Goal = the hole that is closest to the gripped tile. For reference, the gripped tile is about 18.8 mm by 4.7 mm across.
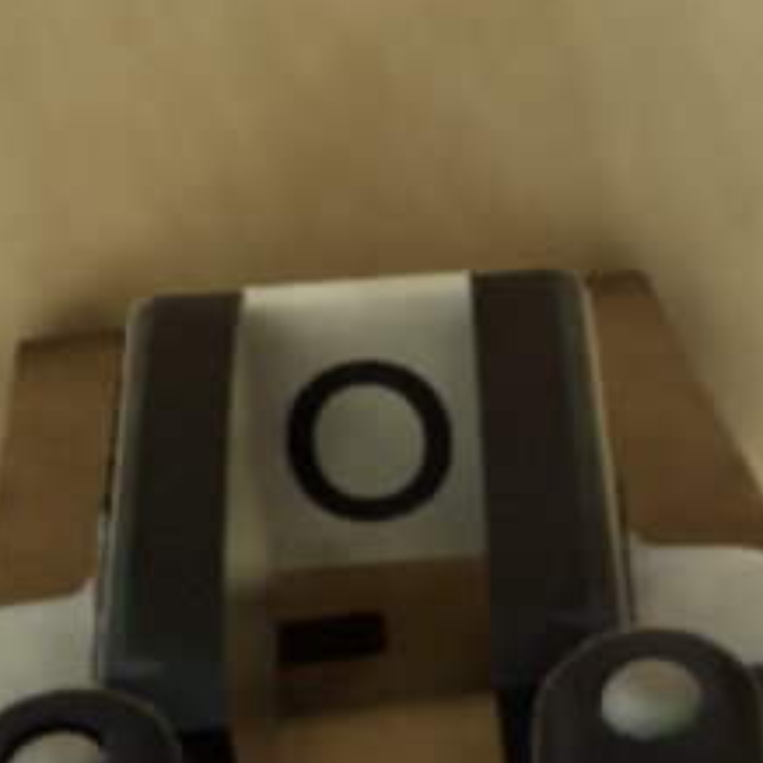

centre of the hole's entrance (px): (234,650)
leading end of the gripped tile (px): (380,552)
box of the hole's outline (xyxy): [78, 609, 391, 693]
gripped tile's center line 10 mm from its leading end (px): (366,415)
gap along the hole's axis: 5.3 mm
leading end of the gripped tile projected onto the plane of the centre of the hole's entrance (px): (388,621)
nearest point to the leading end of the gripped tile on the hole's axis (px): (225,580)
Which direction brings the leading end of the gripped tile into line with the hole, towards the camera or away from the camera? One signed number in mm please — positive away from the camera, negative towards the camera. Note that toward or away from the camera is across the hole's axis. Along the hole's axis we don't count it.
-1.4
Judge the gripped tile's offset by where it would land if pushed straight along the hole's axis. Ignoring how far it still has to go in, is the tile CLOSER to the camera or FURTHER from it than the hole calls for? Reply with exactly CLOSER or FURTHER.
FURTHER
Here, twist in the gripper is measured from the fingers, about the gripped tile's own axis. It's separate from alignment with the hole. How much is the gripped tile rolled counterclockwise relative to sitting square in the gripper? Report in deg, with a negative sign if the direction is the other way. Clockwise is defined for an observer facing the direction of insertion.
-1
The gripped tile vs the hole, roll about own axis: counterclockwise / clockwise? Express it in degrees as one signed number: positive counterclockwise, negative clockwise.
-6
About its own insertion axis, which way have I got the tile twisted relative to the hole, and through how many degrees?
Clockwise, through 6 degrees.
